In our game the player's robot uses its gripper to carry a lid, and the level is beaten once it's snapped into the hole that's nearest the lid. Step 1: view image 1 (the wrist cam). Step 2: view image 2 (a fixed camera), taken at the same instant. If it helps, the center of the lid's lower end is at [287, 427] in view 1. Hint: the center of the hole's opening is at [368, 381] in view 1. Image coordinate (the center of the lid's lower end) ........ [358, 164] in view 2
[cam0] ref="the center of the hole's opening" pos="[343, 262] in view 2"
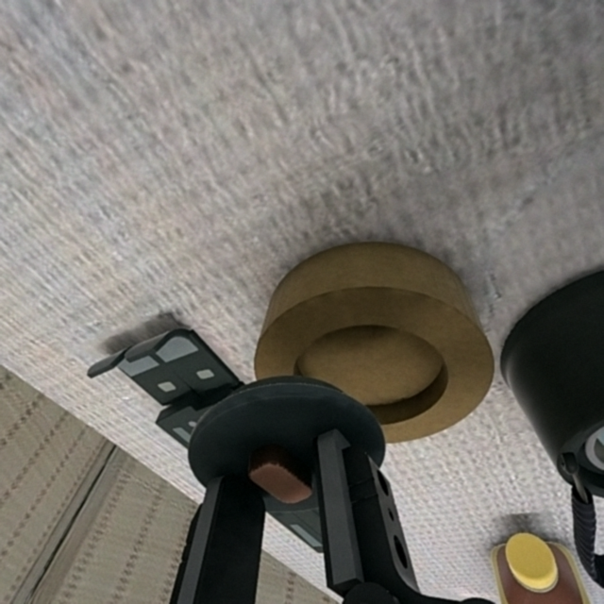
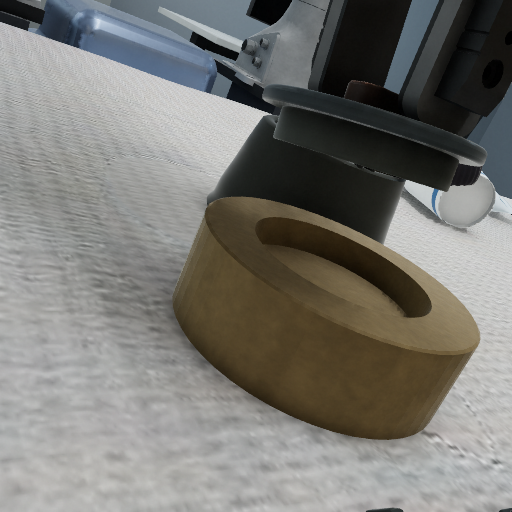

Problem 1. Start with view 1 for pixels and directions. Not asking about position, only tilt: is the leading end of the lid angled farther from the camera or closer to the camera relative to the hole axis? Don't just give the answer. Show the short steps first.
Leading end at [287, 427]
10 mm back along its center line: [287, 454]
If it were straight, that would be at [282, 455]
The difference has a component of 1.5 px closer to the camera
At about 1.68 px/mm, that's 1.5 / 1.68 = 0.9 mm
Its rear end leans asin(0.9 / 10) = 5° that way, so its leading end points farther from the camera
=> Farther
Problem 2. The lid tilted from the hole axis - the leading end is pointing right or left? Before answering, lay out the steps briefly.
Leading end at [287, 427]
10 mm back along its center line: [287, 454]
If it were straight, that would be at [282, 455]
The difference has a component of 5.1 px right
At about 3.16 px/mm, that's 5.1 / 3.16 = 1.6 mm
Its rear end leans asin(1.6 / 10) = 9° that way, so its leading end points left
=> Left
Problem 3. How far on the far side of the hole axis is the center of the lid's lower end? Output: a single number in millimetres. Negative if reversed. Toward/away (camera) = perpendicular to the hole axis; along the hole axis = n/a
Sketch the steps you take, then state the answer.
View 1: leading end at [287, 427], hole at [368, 381]
View 2: leading end at [358, 164], hole at [343, 262]
Let g be the gap along the axis, d the offset away from view 1's camera, and s the offset to the right in view 1
s ≈ -29.5 mm
In view 1 it looks 15.2 mm out along the axis: 0.77 g + 0.63 d + 0.07 s = 15.2
In view 2 it looks -8.2 mm across the axis (right is positive): 0.96 d - 0.29 s = -8.2
Solving: g = 36.7 mm, d = -17.5 mm
=> -17.5
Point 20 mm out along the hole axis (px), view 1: [369, 421]
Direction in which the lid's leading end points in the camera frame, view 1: [-0.05, -0.55, 0.83]
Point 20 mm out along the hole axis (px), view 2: [369, 211]
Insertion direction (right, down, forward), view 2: [-0.38, 0.86, 0.34]
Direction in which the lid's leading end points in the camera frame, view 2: [-0.29, 0.93, 0.20]
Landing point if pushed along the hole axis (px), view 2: [303, 279]
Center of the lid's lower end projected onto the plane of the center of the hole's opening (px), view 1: [300, 348]
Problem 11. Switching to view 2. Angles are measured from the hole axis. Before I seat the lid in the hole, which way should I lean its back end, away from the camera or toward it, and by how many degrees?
Toward the camera, by 8 degrees.
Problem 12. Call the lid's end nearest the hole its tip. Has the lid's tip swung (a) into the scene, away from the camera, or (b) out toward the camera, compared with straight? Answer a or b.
b
